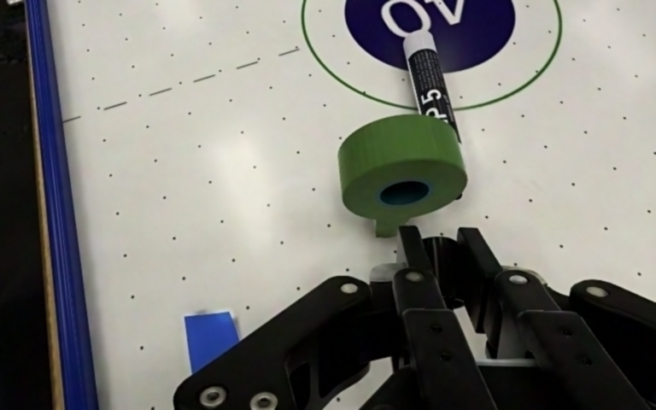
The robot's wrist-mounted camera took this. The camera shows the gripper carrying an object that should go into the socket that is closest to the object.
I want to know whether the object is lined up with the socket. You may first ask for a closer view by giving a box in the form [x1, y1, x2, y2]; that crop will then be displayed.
[320, 120, 530, 330]
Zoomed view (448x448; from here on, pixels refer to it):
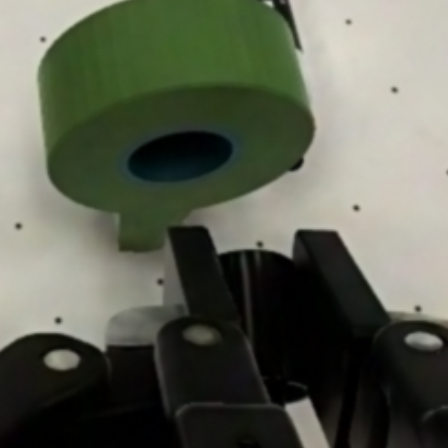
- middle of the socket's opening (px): (179, 158)
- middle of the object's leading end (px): (247, 265)
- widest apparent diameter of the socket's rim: 107 px
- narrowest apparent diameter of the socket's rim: 48 px
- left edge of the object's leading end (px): (201, 268)
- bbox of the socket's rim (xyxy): [127, 131, 232, 182]
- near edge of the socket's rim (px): (173, 133)
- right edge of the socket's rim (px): (232, 147)
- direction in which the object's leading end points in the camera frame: [0.04, -0.89, 0.45]
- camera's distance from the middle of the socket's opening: 18.8 cm
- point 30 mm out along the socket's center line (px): (207, 305)
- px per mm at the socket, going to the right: 5.3
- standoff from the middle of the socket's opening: 24.8 mm
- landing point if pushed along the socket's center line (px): (221, 144)
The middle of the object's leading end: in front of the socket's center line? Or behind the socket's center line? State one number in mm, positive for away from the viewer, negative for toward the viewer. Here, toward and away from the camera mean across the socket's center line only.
-2.2
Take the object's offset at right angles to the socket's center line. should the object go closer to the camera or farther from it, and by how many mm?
farther from the camera, 2.2 mm
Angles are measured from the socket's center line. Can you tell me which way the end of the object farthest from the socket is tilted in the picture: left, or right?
Left
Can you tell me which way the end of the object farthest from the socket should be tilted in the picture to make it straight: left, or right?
Right
